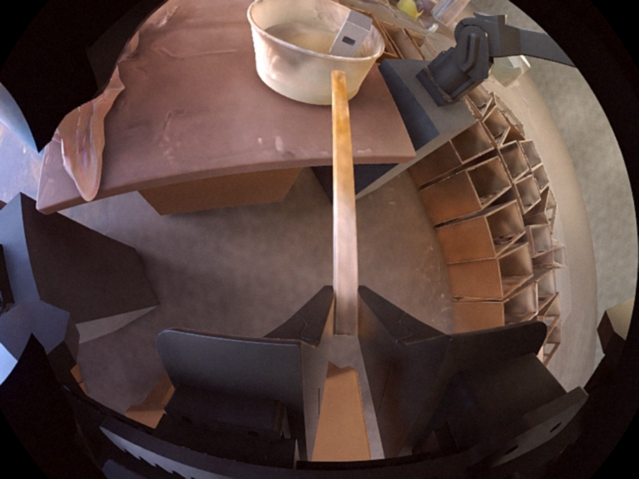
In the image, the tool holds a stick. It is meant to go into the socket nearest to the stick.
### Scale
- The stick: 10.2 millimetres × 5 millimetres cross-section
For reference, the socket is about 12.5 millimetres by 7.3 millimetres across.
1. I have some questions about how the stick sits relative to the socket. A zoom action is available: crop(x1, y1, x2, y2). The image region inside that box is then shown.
crop(310, 10, 410, 110)
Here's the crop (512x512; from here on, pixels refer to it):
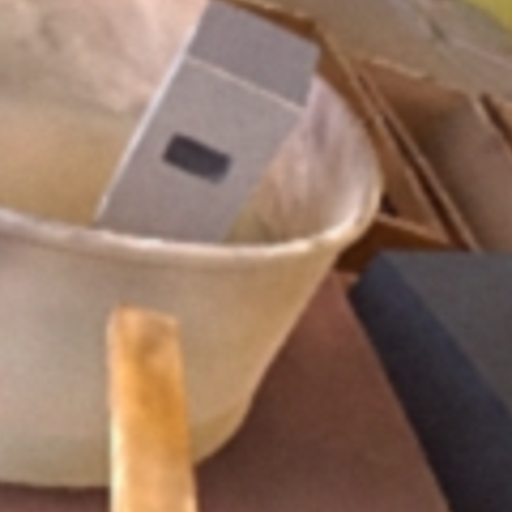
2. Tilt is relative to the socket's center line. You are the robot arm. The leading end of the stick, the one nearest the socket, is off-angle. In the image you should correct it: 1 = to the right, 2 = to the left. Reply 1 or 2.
1
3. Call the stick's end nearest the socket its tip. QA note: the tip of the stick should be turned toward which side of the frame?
Right
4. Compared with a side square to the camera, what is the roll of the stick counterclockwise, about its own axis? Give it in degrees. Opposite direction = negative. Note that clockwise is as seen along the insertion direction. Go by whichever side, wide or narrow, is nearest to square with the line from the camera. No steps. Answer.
-22.5
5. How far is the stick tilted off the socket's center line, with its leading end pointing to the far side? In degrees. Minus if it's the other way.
8.3
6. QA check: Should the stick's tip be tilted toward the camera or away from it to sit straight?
The tip should be tilted 8.3° toward the camera.
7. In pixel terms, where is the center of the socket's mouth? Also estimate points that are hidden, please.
(198, 159)
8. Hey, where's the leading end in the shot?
(143, 321)
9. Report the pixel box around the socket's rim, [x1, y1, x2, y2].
[159, 131, 237, 187]
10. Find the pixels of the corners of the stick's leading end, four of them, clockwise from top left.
(116, 299), (179, 318), (168, 342), (106, 325)
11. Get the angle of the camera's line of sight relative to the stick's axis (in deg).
30.0°
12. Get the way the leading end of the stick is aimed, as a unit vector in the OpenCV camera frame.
[0.02, -0.93, 0.37]
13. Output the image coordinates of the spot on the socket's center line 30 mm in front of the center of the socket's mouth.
(171, 234)
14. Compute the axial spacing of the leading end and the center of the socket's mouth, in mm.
57.7 mm
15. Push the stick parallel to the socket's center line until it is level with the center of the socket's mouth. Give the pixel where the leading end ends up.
(199, 159)
